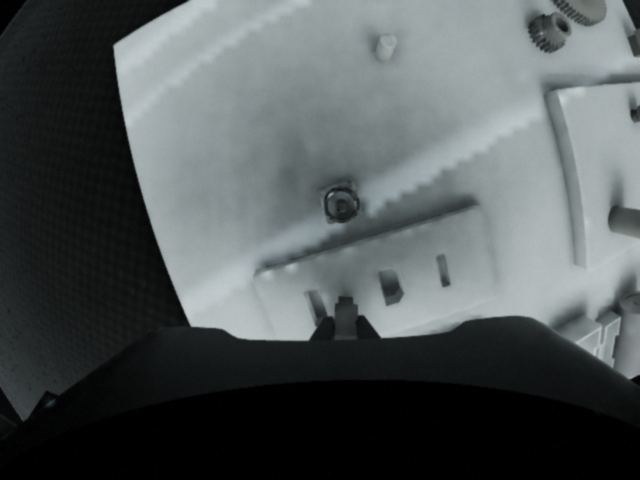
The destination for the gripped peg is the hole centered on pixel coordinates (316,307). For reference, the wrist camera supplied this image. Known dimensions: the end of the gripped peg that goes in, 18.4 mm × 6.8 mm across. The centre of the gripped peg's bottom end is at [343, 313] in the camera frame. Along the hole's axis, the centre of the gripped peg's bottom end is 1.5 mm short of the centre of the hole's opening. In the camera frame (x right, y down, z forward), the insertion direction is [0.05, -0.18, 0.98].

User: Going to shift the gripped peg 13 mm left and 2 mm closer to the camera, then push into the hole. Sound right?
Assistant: No. Tilt the gripped peg's back end 7° closer to the camera, pivoting on its leading end. Roll it 21° counterclockwise, as seen from its back end. Then make that move, and slide it straight in.
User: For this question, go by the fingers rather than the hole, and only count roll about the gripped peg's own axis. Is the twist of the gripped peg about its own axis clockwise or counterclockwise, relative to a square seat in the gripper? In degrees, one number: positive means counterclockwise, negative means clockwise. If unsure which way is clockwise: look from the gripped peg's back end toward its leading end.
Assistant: -6
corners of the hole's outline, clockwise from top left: [303, 291], [318, 287], [330, 323], [315, 327]
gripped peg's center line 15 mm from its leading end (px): [344, 330]
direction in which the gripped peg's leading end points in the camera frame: [0.05, -0.30, 0.95]
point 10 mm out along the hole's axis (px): [315, 316]
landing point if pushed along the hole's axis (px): [343, 312]
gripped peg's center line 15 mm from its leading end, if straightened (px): [344, 327]
